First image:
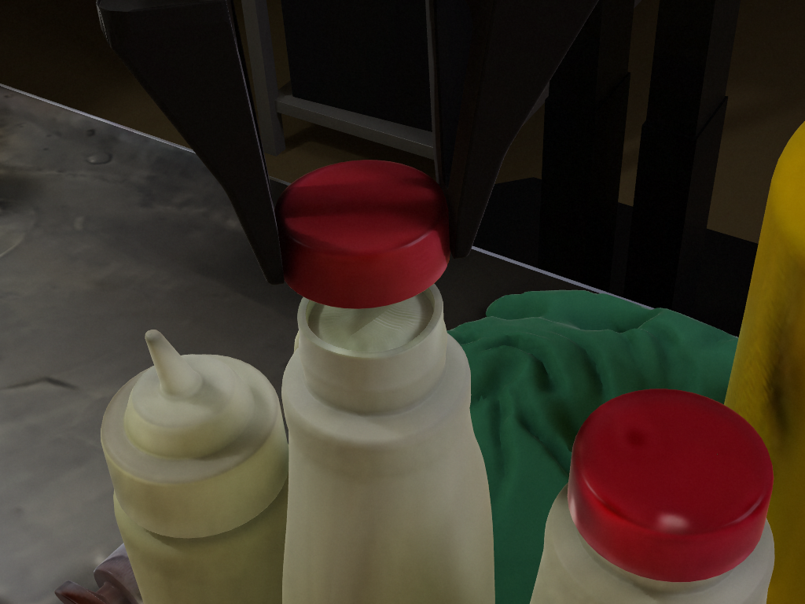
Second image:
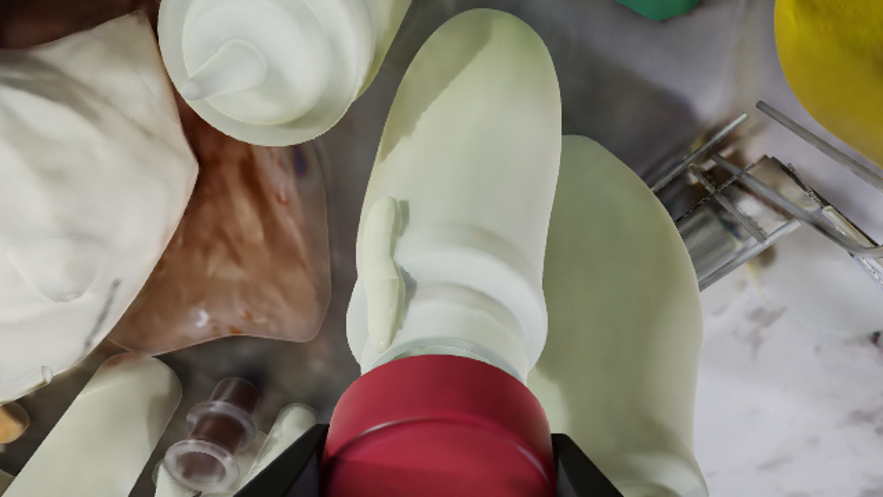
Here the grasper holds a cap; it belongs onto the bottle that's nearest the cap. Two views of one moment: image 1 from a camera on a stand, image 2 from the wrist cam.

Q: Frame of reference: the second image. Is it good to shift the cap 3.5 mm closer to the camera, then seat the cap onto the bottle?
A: No. That move goes the wrong way. Swing the cap's tail end 2 degrees farther from the camera, pivoting on its leading end. Shift the cap 3.5 mm farther from the camera. Then push it straight on.
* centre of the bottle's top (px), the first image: (367, 306)
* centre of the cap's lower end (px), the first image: (364, 254)
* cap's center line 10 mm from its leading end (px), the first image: (361, 217)
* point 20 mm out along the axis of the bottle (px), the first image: (361, 236)
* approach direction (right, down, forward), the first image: [0.04, 0.75, 0.65]
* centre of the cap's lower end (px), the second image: (439, 439)
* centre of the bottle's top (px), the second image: (439, 403)
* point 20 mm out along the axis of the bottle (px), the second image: (434, 492)
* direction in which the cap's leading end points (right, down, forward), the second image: [0.04, -0.49, 0.87]
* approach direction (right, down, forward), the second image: [0.04, -0.52, 0.86]
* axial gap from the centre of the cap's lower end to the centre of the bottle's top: 12.1 mm
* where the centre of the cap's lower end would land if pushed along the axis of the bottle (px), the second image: (442, 390)
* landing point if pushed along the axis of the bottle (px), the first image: (367, 296)
